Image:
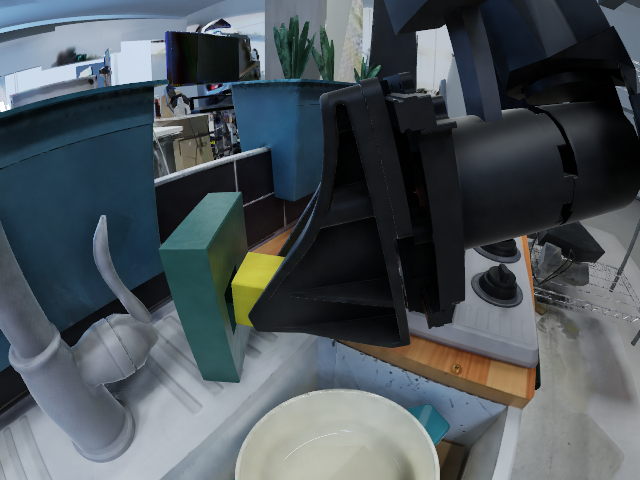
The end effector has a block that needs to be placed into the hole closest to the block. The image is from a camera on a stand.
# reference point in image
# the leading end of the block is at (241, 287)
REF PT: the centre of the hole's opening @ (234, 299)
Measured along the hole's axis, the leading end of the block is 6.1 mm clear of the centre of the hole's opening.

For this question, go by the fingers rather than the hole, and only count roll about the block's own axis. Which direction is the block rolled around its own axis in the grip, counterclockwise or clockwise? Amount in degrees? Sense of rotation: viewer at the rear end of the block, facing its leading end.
counterclockwise, 1 degree
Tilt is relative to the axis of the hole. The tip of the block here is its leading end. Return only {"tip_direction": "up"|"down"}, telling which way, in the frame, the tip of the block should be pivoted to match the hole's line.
{"tip_direction": "down"}
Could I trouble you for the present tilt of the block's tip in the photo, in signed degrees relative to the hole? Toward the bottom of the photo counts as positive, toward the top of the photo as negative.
-9°
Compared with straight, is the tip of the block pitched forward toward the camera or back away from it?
The tip is pitched back away from the camera.
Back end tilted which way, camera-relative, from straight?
Toward the camera.
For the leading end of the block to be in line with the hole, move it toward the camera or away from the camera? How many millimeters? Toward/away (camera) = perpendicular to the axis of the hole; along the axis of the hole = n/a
Unclear from this view: somewhere between 2.0 mm toward and 9.0 mm away. I'd look again from closer, or from another side.
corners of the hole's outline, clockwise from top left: (235, 264), (242, 303), (233, 335), (224, 294)
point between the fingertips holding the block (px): (259, 304)
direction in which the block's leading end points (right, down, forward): [-0.99, -0.13, 0.03]
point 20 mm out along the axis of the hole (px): (268, 300)
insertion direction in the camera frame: [-1.00, 0.01, -0.04]
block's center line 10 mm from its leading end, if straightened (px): (259, 287)
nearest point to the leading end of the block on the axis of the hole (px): (244, 299)
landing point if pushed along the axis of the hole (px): (230, 287)
